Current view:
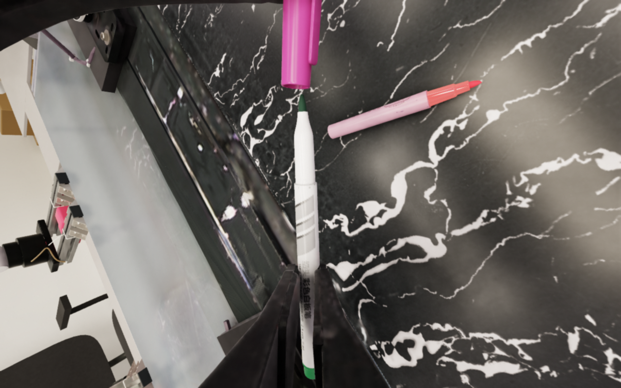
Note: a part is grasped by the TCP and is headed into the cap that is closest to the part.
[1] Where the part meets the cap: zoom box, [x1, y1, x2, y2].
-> [250, 80, 360, 190]
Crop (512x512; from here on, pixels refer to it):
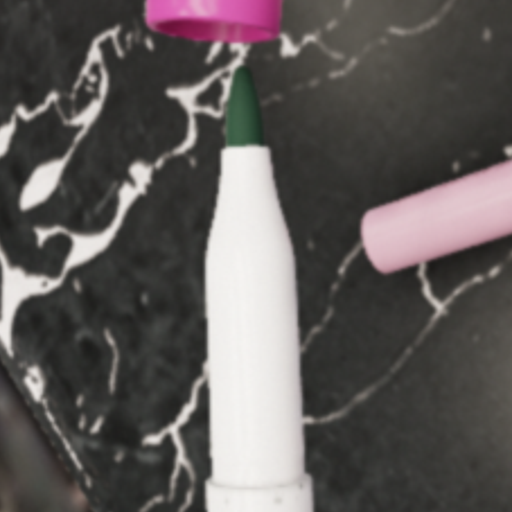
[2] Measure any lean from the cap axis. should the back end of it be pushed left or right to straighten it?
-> left
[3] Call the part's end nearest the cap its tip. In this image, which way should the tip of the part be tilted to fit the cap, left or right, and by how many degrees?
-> Right, 6 degrees
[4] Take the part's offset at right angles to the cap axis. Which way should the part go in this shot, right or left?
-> It should go left.
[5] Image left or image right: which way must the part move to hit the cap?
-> Image left
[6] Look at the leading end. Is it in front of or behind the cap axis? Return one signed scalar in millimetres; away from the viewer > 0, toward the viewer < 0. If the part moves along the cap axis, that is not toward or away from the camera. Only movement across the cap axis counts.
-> 5.7
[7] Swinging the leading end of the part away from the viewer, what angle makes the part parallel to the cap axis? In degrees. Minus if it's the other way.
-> -1
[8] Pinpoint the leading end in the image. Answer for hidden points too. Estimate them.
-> [242, 65]
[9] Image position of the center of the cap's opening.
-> [213, 31]
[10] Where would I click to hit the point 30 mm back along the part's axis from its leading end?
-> [256, 412]
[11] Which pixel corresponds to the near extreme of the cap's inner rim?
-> [212, 21]
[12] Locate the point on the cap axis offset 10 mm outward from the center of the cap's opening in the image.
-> [207, 160]
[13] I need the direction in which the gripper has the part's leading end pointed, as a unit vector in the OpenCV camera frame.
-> [-0.03, -0.97, -0.22]
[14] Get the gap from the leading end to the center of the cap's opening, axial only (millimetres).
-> 1.7 mm
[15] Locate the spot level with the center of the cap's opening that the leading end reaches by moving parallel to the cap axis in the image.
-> [243, 44]
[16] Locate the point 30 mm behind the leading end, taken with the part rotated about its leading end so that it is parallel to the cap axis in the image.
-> [224, 411]
